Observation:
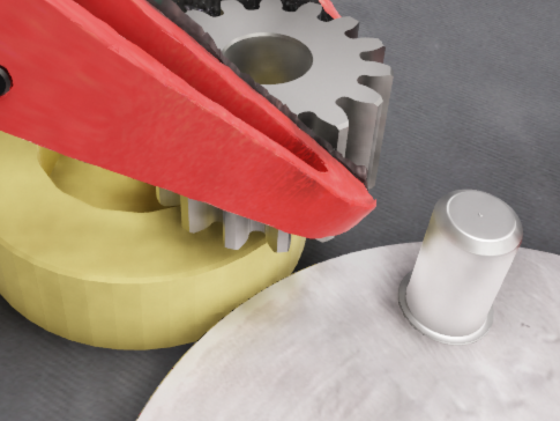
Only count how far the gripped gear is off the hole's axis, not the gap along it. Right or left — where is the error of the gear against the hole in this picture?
Right

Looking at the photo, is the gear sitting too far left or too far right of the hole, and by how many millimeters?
Too far right, 24.2 mm

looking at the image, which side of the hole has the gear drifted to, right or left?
right

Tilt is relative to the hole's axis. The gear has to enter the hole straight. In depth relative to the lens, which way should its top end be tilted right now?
Toward the lens

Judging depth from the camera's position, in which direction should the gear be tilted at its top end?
Toward the camera's position

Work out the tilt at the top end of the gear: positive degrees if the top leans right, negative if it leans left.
-2°

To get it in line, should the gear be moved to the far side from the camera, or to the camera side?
To the far side from the camera, 13.0 mm.

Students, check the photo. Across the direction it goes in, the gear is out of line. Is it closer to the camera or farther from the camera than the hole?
Closer
